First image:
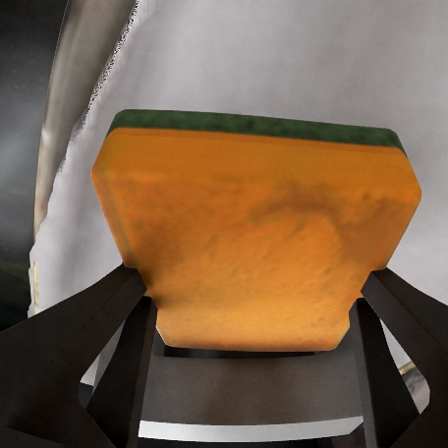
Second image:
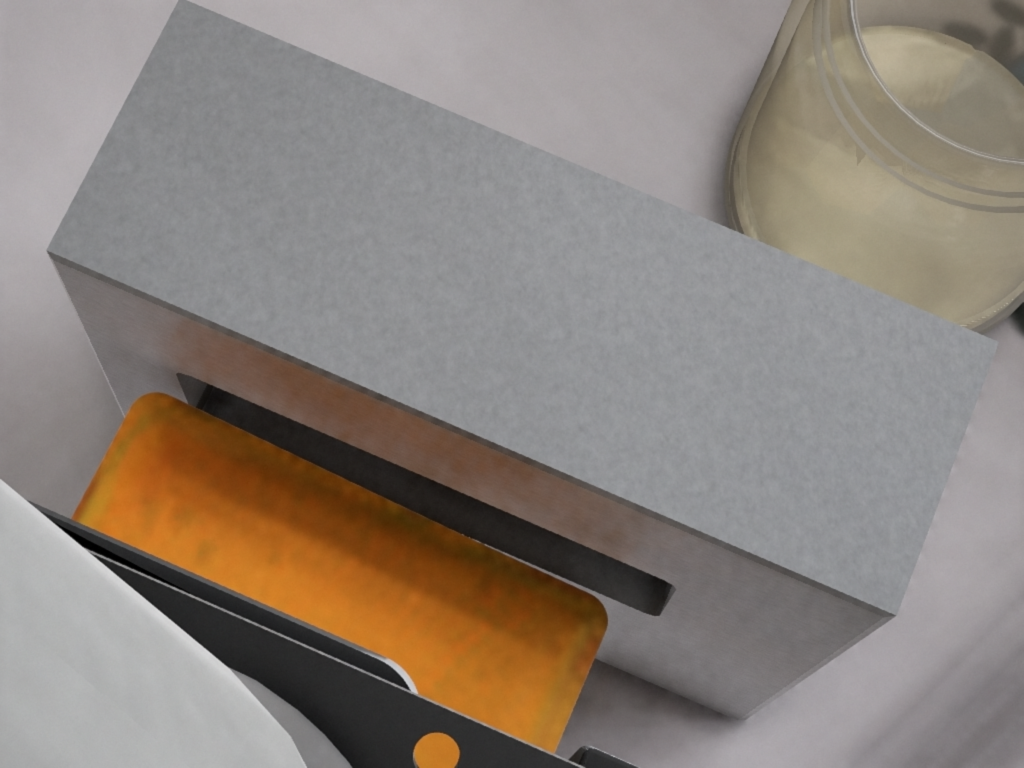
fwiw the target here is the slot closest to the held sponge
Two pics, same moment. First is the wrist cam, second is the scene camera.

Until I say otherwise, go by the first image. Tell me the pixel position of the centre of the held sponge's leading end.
(250, 329)

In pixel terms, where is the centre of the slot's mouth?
(238, 333)

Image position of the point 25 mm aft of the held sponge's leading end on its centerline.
(253, 305)

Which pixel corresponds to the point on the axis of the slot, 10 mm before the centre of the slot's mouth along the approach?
(238, 322)

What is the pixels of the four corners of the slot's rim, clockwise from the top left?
(157, 307), (319, 306), (326, 354), (150, 356)

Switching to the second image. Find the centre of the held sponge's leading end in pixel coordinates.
(375, 513)

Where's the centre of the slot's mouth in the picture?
(424, 497)

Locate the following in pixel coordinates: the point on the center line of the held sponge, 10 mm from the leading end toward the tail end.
(344, 574)

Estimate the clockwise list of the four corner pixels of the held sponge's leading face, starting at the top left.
(150, 381), (614, 597), (586, 637), (152, 435)

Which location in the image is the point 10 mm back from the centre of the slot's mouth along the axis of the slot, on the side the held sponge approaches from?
(395, 561)

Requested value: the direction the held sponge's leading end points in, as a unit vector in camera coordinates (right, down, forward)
[0.39, -0.83, 0.39]

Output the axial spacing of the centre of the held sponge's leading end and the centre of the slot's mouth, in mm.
5.0

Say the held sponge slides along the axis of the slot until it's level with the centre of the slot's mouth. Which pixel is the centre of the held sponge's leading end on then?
(389, 481)

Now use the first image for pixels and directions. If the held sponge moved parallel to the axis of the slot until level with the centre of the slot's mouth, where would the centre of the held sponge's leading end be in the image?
(250, 334)

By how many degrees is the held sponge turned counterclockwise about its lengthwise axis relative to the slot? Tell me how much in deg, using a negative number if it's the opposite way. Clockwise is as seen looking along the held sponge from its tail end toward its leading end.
-2

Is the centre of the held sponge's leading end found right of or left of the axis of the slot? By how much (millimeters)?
5.4 mm right

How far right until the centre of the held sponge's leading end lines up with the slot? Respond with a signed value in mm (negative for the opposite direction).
-5.4

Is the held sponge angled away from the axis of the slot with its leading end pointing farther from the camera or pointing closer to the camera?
farther

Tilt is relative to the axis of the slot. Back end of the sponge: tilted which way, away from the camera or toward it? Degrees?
Toward the camera, 7°

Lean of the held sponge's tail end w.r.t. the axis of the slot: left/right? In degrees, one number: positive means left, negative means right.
-1

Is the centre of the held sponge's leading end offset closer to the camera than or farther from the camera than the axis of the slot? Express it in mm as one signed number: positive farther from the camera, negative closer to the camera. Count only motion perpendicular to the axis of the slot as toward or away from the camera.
-0.6
